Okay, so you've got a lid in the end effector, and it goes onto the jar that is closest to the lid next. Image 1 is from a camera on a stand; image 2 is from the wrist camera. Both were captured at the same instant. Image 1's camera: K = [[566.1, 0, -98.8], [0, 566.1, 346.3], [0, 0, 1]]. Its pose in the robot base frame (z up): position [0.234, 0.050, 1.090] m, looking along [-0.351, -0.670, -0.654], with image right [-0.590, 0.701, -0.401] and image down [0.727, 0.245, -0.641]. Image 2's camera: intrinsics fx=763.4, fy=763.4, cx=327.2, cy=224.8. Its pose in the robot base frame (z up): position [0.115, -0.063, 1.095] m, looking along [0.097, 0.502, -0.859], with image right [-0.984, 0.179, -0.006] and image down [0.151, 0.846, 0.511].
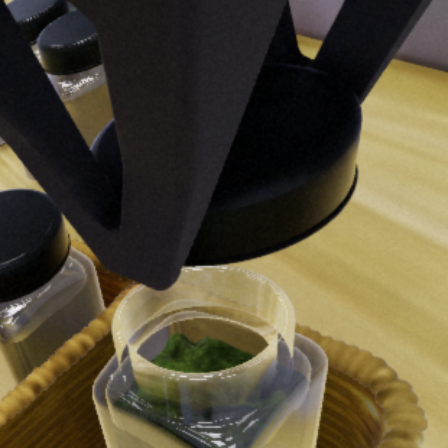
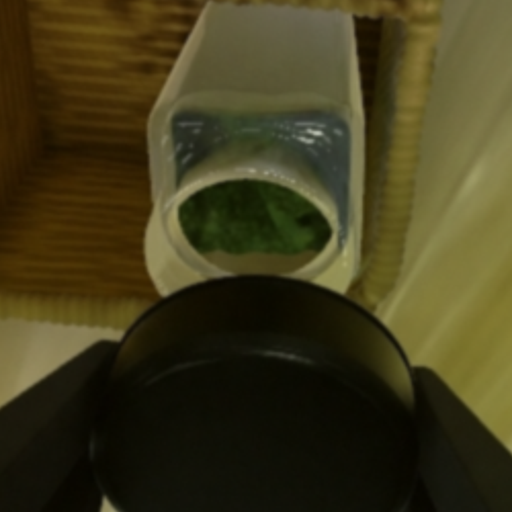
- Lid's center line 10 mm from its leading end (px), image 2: (256, 452)
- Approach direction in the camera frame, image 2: [0.01, -0.51, 0.86]
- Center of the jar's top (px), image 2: (248, 260)

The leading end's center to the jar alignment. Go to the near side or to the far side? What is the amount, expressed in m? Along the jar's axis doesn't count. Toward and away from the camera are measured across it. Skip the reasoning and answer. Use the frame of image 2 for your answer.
0.001 m to the near side

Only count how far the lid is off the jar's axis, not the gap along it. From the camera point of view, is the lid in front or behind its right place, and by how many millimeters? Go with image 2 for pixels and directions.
Behind, 1 mm
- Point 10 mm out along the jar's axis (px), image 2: (243, 293)

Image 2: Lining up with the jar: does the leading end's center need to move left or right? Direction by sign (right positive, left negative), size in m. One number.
-0.005

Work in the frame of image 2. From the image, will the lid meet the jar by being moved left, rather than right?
Yes
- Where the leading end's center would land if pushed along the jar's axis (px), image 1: (218, 305)
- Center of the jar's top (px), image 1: (196, 316)
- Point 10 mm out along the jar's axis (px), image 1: (193, 286)
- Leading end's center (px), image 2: (263, 399)
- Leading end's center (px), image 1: (213, 189)
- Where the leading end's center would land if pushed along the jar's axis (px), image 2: (277, 271)
